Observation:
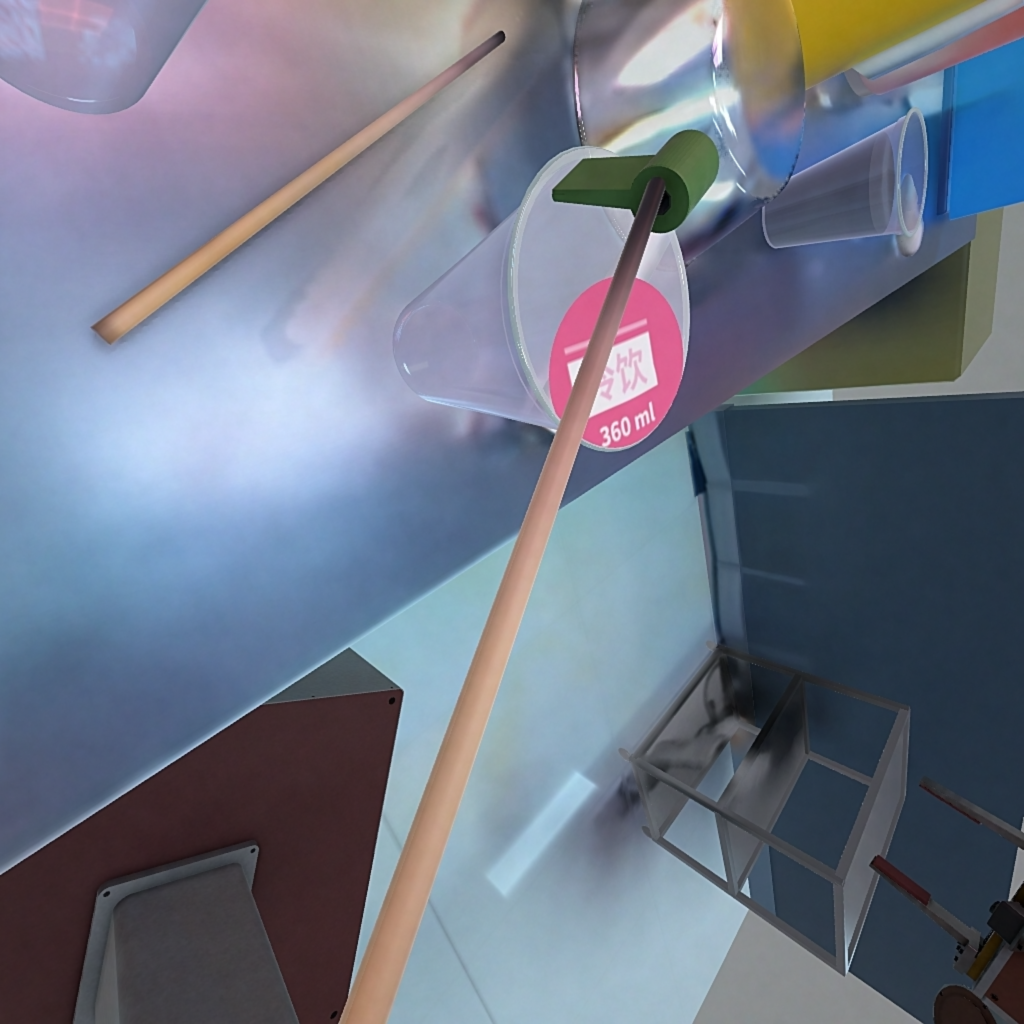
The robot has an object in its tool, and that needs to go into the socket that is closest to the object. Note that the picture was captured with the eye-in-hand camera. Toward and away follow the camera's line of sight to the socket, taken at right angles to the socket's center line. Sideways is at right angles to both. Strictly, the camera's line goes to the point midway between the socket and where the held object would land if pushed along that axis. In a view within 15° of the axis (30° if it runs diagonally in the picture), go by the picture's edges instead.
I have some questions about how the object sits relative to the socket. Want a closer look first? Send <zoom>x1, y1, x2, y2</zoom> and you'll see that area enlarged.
<zoom>570, 140, 720, 290</zoom>
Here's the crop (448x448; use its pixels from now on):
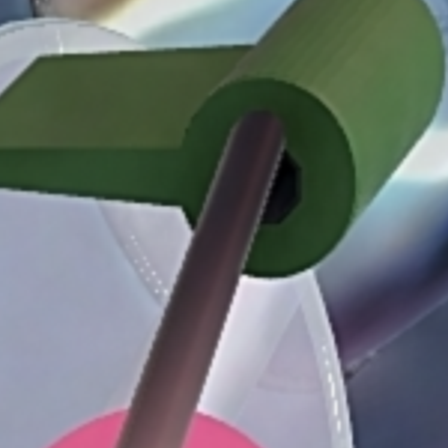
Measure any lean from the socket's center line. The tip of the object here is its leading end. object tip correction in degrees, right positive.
15
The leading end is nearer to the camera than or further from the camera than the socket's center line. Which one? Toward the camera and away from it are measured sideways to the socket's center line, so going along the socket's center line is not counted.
nearer
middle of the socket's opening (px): (263, 183)
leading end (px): (258, 136)
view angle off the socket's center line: 34 deg
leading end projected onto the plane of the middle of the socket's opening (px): (267, 125)
